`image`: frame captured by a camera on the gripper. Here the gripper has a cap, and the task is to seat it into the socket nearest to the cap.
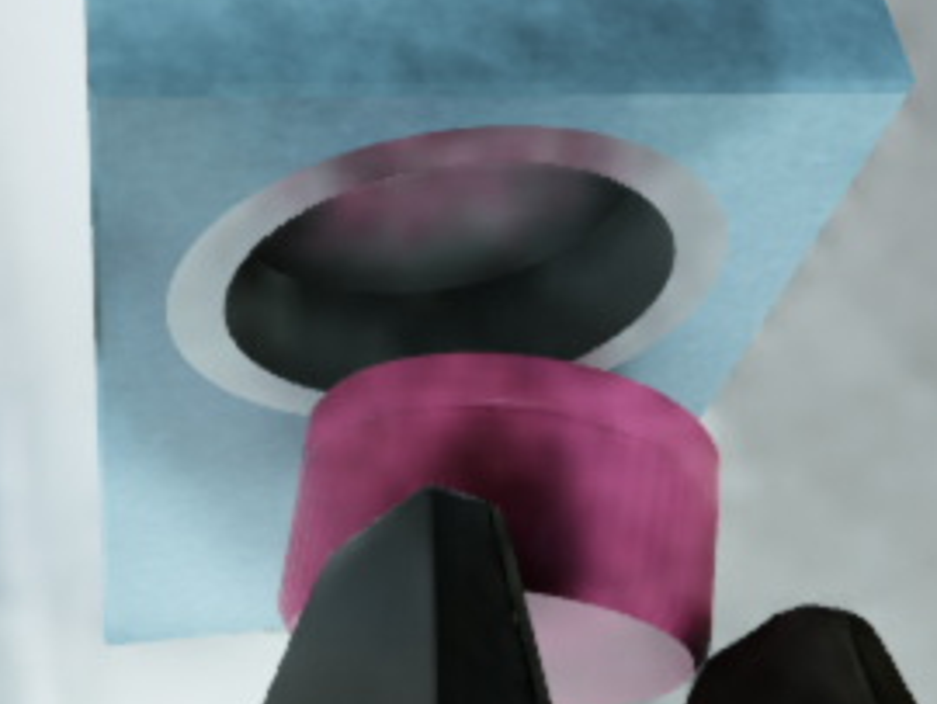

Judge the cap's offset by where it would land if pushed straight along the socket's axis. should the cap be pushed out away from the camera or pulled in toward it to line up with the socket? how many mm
pulled in toward the camera, 14 mm

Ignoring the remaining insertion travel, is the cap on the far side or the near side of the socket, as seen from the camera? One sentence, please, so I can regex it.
It is on the far side.

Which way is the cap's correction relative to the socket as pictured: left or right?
Left

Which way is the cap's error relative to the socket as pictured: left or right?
Right

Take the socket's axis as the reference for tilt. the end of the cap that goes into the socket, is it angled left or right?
right

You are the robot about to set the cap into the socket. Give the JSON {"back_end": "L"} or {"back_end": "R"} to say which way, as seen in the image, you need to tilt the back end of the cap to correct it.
{"back_end": "R"}
